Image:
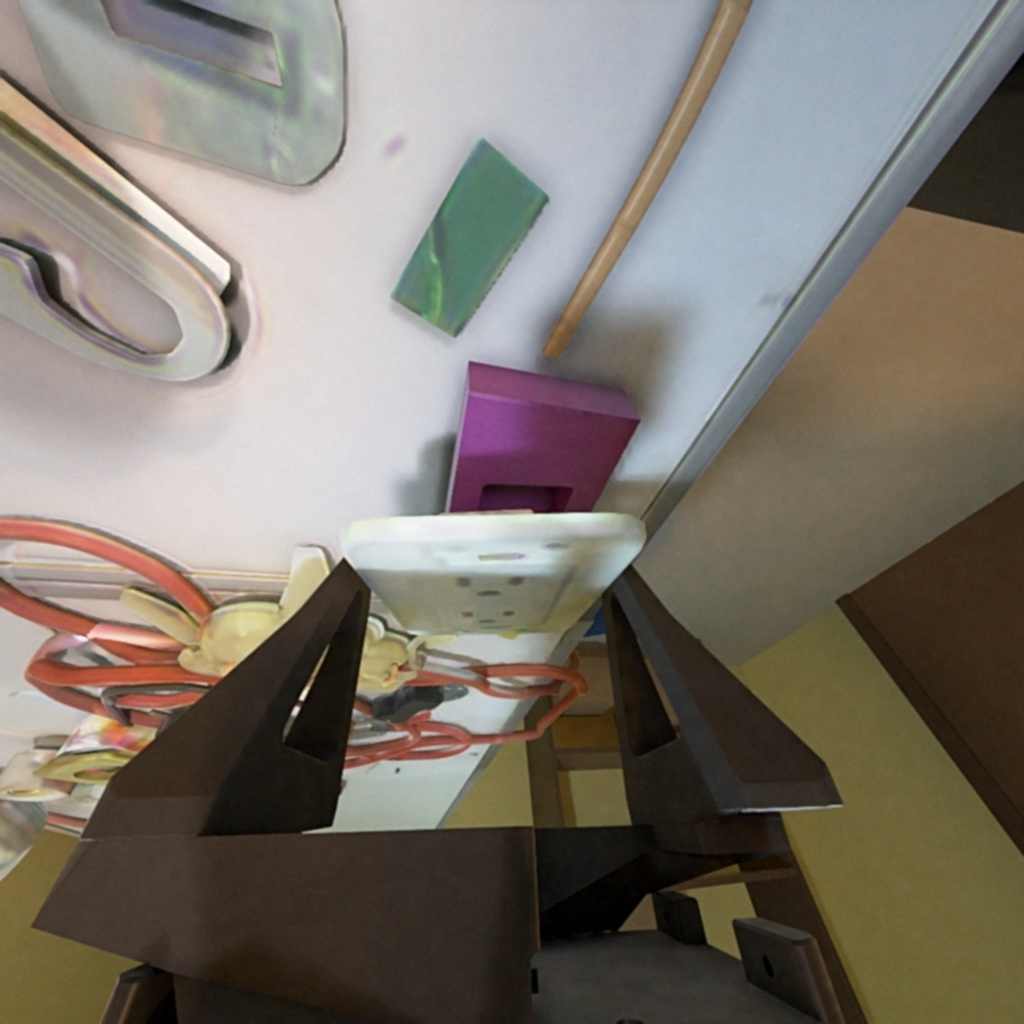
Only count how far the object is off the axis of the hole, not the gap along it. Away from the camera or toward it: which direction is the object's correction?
Away from the camera.
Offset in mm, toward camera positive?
7.2 mm
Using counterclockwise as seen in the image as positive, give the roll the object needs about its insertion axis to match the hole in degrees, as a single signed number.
-11
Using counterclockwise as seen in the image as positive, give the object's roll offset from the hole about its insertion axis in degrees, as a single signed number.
11
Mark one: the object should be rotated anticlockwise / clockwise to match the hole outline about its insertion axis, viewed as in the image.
clockwise
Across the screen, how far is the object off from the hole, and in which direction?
10.9 mm to the left
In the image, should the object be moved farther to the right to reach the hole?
Yes
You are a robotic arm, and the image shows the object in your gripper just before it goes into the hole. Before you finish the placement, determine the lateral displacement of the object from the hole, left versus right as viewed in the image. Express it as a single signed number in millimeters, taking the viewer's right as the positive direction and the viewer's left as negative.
-10.9 mm
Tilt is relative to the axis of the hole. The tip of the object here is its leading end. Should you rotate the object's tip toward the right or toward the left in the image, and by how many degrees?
Toward the left, 5°
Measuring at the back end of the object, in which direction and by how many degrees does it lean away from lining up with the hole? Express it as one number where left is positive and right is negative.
+5°
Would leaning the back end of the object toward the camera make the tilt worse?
No
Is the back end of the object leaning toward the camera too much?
No
